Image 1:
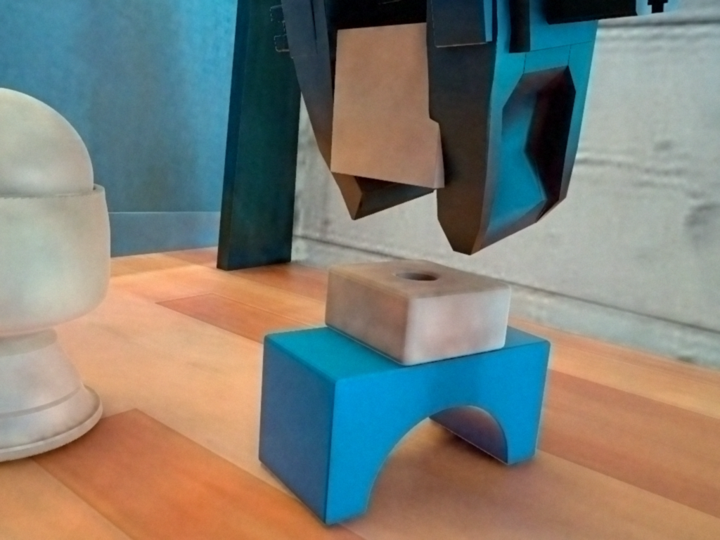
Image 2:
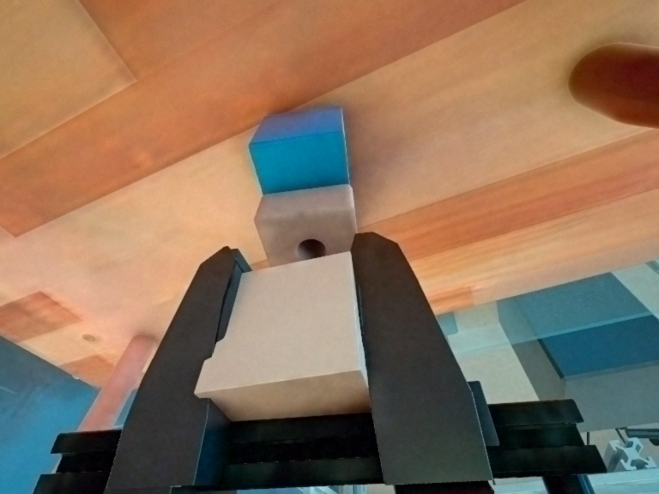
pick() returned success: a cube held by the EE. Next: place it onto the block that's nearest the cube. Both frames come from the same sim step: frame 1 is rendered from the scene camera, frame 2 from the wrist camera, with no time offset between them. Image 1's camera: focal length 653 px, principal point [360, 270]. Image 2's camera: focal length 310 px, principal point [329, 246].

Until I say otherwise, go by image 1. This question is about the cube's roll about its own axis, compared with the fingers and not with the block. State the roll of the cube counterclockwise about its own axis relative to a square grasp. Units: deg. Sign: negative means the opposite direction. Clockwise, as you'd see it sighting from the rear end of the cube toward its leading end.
6
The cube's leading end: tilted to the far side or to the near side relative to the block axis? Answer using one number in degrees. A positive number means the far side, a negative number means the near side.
1
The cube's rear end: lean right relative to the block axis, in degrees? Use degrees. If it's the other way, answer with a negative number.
-1
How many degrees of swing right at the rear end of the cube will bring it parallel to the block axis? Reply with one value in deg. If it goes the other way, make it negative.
1
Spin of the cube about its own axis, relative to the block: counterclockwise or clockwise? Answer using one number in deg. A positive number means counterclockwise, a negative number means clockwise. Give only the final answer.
7
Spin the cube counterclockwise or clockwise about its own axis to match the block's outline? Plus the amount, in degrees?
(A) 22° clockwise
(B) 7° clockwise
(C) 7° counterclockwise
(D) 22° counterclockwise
B
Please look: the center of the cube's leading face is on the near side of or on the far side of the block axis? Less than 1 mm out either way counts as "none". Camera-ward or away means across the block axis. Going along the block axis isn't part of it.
none
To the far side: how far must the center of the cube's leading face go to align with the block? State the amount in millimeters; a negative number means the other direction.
0
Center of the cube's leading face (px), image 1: [426, 178]
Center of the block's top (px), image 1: [418, 274]
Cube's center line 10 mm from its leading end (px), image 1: [430, 129]
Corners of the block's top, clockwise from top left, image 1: [324, 264], [423, 257], [516, 285], [410, 296]
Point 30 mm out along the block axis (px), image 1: [431, 134]
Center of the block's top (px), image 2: [311, 250]
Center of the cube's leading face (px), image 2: [307, 301]
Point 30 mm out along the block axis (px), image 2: [304, 329]
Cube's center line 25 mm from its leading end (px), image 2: [301, 397]
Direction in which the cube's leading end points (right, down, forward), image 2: [-0.01, -0.65, 0.76]
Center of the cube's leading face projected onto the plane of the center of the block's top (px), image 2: [311, 251]
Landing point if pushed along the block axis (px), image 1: [417, 274]
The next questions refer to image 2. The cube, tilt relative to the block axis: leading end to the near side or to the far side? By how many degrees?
Near side, 1°
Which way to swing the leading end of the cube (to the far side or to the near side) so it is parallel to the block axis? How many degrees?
Far side, 1°
